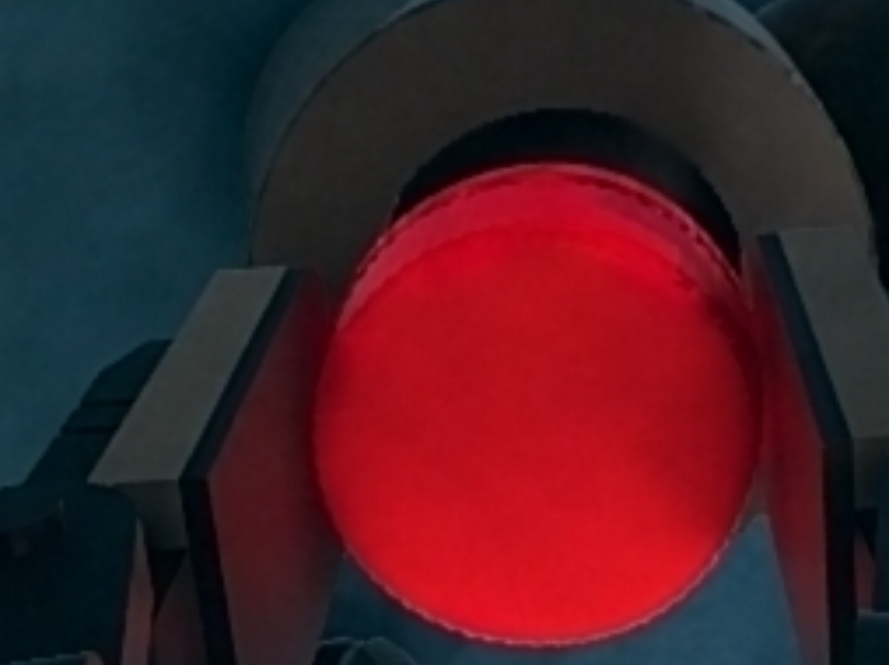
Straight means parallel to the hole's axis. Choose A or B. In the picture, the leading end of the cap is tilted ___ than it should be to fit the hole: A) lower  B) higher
B

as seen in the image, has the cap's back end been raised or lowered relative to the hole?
it's been lowered.

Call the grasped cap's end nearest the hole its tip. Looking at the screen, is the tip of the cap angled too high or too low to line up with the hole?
Too high

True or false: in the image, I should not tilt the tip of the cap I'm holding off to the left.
True

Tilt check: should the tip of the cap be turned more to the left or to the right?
right
